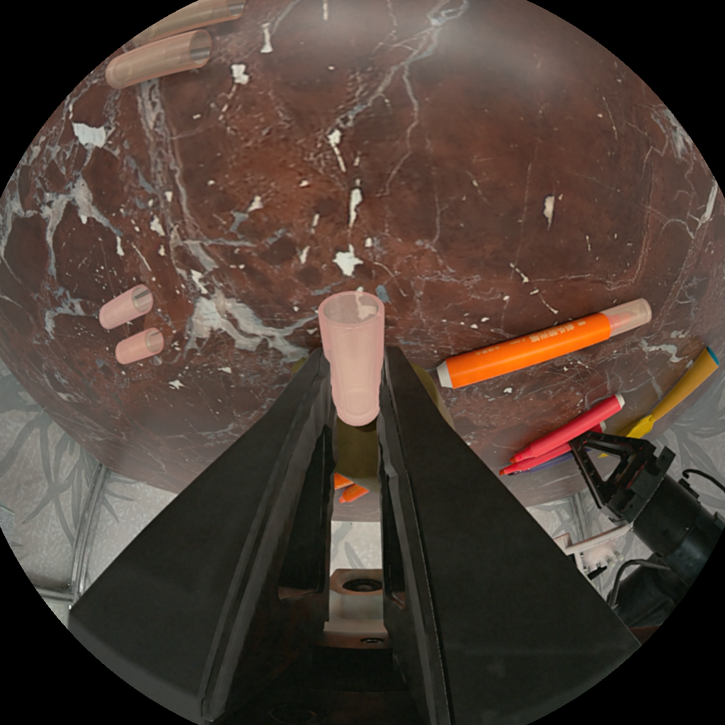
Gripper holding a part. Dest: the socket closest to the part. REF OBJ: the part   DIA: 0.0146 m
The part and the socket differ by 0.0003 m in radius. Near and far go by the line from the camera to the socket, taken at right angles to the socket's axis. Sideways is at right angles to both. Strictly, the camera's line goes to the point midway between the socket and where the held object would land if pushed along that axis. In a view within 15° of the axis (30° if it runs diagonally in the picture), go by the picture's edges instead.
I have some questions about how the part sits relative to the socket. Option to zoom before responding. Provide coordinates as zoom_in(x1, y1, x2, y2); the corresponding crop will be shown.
zoom_in(210, 270, 460, 520)
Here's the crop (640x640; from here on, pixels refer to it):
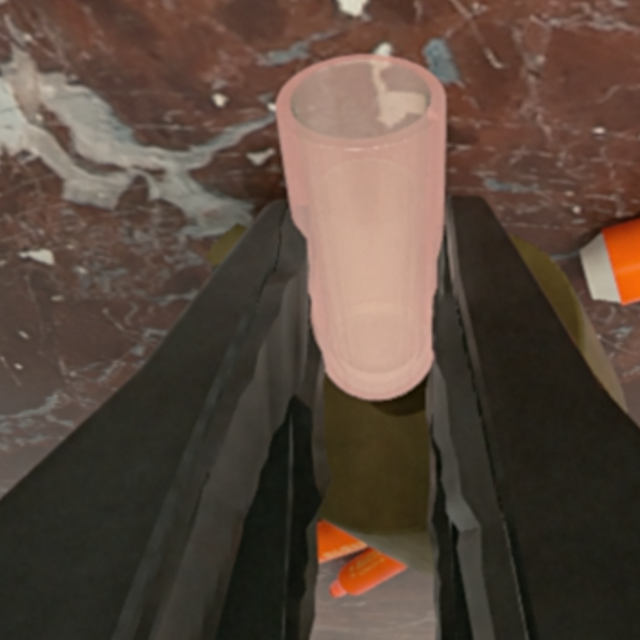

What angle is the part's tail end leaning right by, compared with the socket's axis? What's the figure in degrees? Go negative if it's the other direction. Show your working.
Leading end at (377, 349)
30 mm back along its center line: (363, 150)
If it were straight, that would be at (221, 185)
The difference has a component of 125.2 px right
At about 11.0 px/mm, that's 125.2 / 11.0 = 11.4 mm
Its tail end leans asin(11.4 / 30) = 22° that way, so its leading end points left
Answer: 22

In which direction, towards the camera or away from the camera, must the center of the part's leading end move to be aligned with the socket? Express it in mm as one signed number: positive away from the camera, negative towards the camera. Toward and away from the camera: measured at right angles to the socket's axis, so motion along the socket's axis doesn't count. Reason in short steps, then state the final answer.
Leading end at (377, 349), socket at (410, 364)
Gap along the axis ≈ 9.5 mm
Pushed straight in, it lands at (413, 385)
Its miss has a component of 17.4 px towards the camera
Scale that way ≈ 5.78 px/mm
Offset = 17.4 / 5.78 = 3.0 mm
Answer: 3.0

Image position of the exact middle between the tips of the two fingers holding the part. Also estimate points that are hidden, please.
(376, 244)

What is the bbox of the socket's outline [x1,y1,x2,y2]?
[361, 315, 463, 416]

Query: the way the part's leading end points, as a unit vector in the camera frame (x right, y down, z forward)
[0.03, 0.70, 0.71]

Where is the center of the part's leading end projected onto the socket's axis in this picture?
(375, 326)
